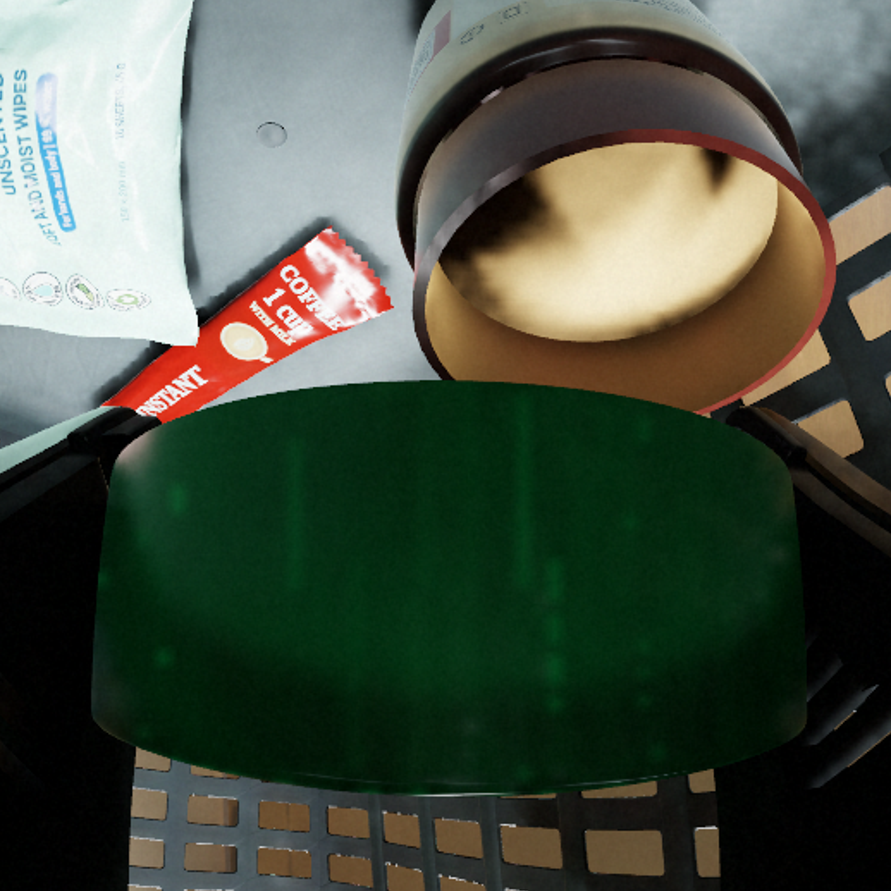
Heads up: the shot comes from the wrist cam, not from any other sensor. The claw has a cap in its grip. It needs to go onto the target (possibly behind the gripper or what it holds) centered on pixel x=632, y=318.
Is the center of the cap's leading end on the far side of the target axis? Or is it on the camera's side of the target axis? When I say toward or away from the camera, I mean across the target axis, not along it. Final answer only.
camera's side

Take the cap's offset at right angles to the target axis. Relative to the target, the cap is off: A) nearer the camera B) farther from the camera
A

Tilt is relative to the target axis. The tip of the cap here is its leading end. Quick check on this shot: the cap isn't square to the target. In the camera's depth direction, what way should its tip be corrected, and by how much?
Away from the camera, 9°

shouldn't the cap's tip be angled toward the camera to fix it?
no

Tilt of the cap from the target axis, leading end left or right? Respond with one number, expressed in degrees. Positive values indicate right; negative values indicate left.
3

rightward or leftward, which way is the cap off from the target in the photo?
leftward

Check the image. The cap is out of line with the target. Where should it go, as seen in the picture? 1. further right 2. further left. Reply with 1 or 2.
1

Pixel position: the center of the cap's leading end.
(451,530)

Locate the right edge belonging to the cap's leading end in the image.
(774,513)

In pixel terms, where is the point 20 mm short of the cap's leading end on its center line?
(449,726)

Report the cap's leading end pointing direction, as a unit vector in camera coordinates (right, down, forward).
[0.01, -0.95, 0.32]

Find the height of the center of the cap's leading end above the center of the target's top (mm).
30.7 mm

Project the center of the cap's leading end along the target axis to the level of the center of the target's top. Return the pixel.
(451,309)

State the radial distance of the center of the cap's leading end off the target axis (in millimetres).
24.4 mm
